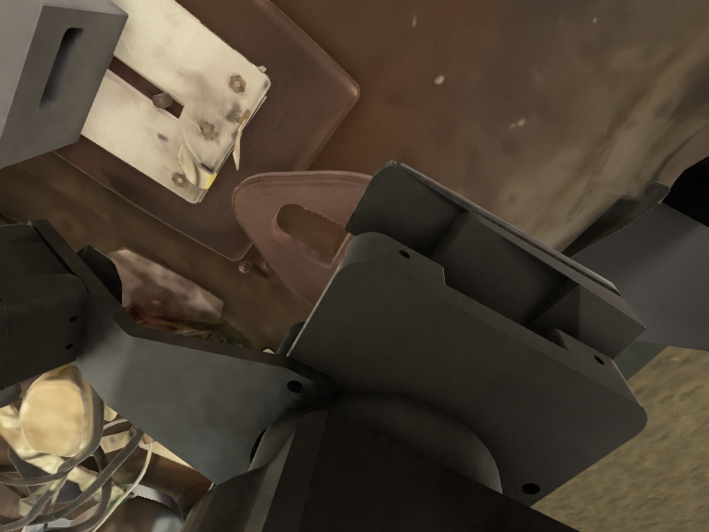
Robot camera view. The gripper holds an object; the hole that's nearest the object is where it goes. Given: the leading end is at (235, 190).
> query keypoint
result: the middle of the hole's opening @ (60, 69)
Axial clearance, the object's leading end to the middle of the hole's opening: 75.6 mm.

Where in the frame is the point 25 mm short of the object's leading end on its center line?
(287, 218)

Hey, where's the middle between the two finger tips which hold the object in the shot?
(396, 273)

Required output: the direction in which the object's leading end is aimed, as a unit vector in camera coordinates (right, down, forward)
[-0.87, -0.46, -0.17]

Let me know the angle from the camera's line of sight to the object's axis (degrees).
80

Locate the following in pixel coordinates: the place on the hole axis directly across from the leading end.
(236, 189)

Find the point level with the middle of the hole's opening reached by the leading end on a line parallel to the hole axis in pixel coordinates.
(54, 67)

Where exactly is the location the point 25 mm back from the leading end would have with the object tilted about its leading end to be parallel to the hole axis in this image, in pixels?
(284, 223)

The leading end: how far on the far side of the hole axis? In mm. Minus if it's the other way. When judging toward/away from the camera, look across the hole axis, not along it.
-4.5

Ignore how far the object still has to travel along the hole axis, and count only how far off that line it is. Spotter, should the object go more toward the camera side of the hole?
No

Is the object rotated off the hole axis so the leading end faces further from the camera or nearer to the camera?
Further

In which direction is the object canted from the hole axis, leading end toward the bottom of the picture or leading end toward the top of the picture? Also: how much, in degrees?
7 degrees down

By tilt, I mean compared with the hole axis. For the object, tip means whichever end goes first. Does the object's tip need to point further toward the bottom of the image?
No

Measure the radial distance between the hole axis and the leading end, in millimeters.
4.5
